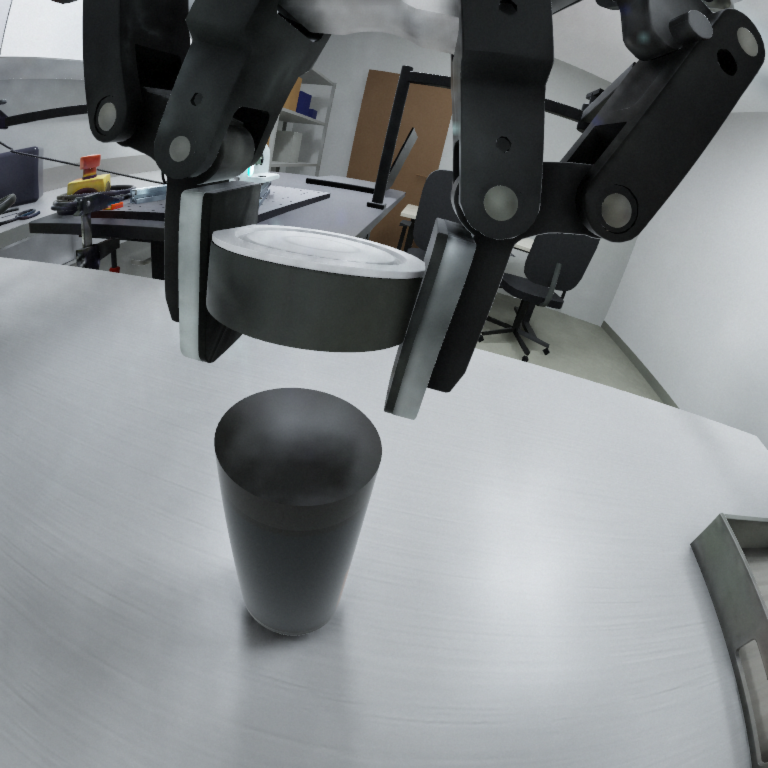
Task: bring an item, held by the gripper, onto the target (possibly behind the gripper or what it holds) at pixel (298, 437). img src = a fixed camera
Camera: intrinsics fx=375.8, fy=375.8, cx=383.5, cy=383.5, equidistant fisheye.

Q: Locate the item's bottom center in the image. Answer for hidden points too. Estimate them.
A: (310, 307)
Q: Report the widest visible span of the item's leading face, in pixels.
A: 207
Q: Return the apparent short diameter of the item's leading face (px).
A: 68
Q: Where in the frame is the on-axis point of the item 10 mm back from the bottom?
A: (318, 257)
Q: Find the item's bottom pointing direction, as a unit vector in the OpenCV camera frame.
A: [-0.22, 0.86, 0.46]
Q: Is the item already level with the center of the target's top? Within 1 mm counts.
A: No
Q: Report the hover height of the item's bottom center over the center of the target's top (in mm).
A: 32.1
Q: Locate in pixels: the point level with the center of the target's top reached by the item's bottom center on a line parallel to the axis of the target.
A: (297, 430)
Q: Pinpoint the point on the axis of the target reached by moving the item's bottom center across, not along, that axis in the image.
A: (311, 312)
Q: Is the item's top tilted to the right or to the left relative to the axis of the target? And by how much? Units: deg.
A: 2° right
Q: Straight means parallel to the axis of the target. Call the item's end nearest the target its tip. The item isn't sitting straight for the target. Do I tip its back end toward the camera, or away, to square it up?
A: Toward
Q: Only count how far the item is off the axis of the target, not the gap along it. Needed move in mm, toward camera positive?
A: 2.6 mm
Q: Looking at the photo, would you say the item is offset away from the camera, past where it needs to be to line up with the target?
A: Yes
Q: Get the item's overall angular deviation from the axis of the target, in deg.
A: 6
